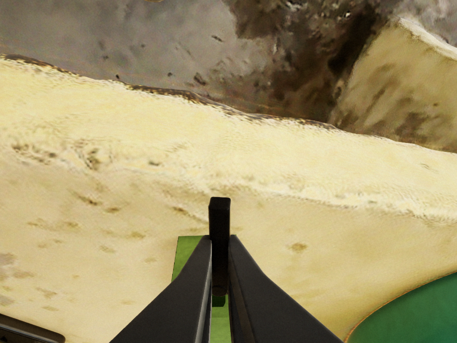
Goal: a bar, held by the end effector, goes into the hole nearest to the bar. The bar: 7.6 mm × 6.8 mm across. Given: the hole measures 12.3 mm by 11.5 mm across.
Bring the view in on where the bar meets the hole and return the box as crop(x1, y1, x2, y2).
crop(160, 223, 280, 343)
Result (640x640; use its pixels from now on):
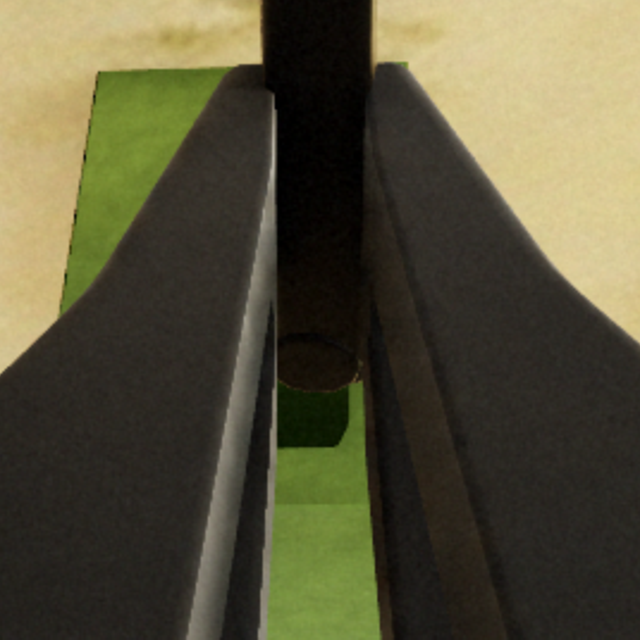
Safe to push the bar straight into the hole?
Not yet. Tilt the bar's back end 4 deg left and 6 deg to the near side, pivoting on its leading end. Turn it 5 deg counterclockwise, as seen from its back end. Move the bar 4.0 mm left and 7.1 mm to the far side. Then guide it straight in.
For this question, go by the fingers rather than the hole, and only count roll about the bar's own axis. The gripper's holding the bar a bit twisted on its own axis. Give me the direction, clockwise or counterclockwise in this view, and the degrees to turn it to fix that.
Counterclockwise, 7°
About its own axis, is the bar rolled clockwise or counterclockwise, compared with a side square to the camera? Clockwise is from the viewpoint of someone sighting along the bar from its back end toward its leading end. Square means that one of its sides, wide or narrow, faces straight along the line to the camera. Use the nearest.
clockwise
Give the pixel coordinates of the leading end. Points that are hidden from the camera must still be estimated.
(323, 356)
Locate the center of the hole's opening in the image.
(277, 382)
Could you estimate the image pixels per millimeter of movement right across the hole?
11.8
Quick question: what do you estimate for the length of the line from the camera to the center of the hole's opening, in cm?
15.1 cm
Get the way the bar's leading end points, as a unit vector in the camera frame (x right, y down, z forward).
[-0.01, 0.83, 0.56]
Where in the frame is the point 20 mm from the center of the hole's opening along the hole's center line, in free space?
(255, 254)
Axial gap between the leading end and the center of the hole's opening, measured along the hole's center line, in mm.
15.7 mm
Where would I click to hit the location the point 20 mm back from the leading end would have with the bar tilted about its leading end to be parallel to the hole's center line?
(303, 207)
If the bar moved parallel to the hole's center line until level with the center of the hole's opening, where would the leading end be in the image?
(337, 453)
